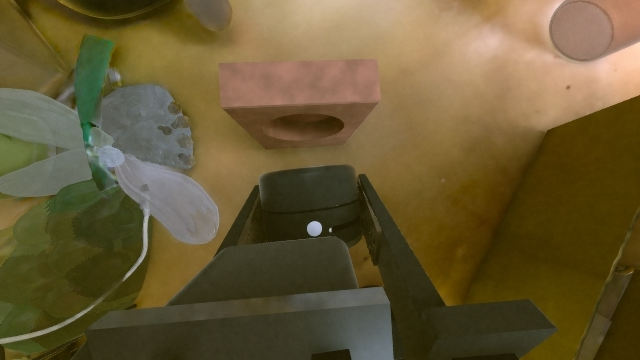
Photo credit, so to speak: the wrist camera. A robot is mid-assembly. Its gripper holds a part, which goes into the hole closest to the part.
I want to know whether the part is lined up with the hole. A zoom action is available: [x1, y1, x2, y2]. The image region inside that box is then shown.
[180, 30, 430, 280]
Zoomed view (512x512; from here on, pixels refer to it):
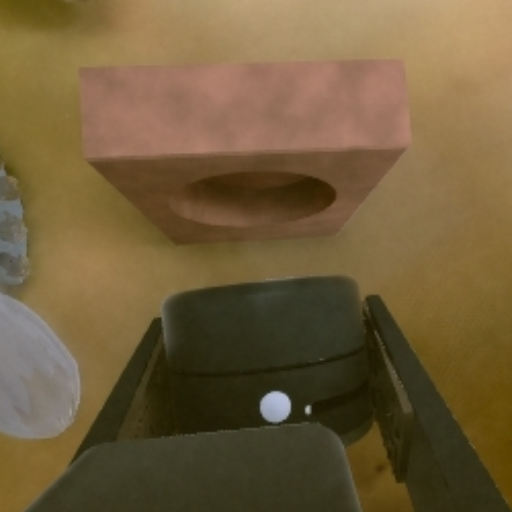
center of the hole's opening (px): (254, 204)
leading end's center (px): (260, 284)
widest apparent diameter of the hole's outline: 167 px
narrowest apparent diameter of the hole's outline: 55 px
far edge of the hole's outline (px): (256, 225)
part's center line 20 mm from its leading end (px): (268, 353)
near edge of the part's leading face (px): (260, 280)
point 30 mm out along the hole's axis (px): (260, 291)
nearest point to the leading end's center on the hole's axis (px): (260, 291)
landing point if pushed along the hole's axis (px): (253, 182)
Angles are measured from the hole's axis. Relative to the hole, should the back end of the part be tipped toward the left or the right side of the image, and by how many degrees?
Toward the left side, 2 degrees
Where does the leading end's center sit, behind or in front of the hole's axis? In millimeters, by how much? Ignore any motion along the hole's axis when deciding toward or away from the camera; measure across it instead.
20 mm in front
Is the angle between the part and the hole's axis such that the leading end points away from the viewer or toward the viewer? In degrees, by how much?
4° toward
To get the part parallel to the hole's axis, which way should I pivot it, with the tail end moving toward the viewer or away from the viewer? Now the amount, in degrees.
4° toward
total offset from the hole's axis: 20 mm
